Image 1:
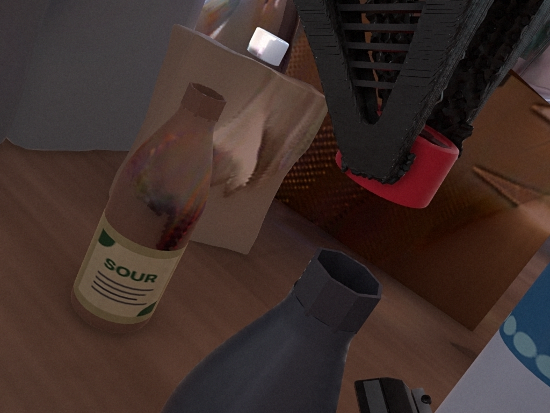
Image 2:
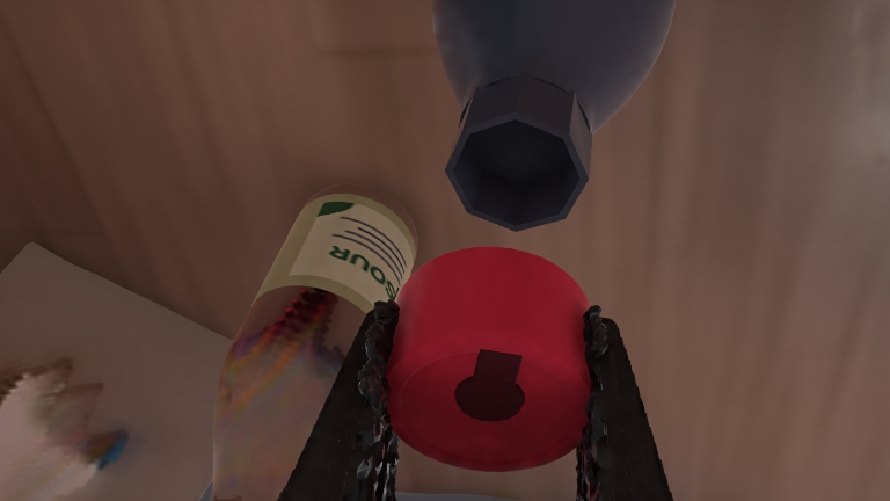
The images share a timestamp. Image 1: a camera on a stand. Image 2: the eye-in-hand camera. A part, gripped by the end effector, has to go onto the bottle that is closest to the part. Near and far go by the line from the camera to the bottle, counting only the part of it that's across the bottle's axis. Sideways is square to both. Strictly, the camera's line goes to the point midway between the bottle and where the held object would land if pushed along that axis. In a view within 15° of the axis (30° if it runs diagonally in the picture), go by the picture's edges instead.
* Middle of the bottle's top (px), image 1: [348, 271]
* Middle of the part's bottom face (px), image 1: [381, 180]
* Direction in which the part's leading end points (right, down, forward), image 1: [-0.39, 0.83, 0.41]
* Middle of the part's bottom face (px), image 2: [493, 319]
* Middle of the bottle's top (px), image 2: [515, 175]
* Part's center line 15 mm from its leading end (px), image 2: [487, 391]
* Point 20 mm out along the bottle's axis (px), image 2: [501, 243]
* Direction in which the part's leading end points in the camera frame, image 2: [0.10, -0.66, 0.75]
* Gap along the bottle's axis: 30.7 mm
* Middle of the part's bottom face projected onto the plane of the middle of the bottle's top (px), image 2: [515, 206]
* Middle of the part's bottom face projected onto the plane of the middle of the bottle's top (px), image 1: [332, 257]
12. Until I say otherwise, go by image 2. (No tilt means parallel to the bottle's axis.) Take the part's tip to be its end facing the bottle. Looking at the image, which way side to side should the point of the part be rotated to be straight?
Right
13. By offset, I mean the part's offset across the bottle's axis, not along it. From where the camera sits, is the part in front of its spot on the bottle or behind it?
behind
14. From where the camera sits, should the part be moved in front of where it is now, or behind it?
in front
